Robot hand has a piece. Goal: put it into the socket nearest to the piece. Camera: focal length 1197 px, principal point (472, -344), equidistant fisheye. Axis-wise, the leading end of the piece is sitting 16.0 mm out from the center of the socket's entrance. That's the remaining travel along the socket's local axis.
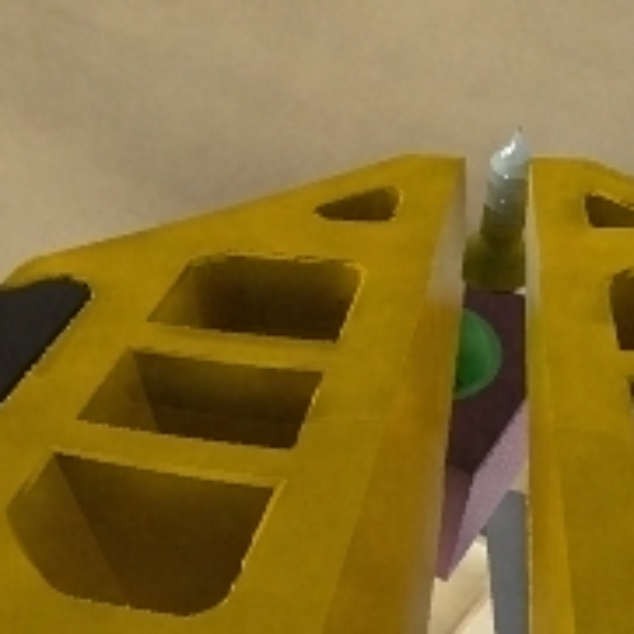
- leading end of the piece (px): (494, 268)
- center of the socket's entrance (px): (434, 348)
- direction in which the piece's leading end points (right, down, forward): [-0.11, 0.94, 0.32]
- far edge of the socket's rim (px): (443, 308)
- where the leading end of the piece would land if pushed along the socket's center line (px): (470, 379)
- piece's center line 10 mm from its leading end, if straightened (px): (511, 185)
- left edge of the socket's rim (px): (377, 337)
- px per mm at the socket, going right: 10.7
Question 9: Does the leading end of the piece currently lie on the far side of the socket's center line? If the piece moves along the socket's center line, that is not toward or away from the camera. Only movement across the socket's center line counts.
no
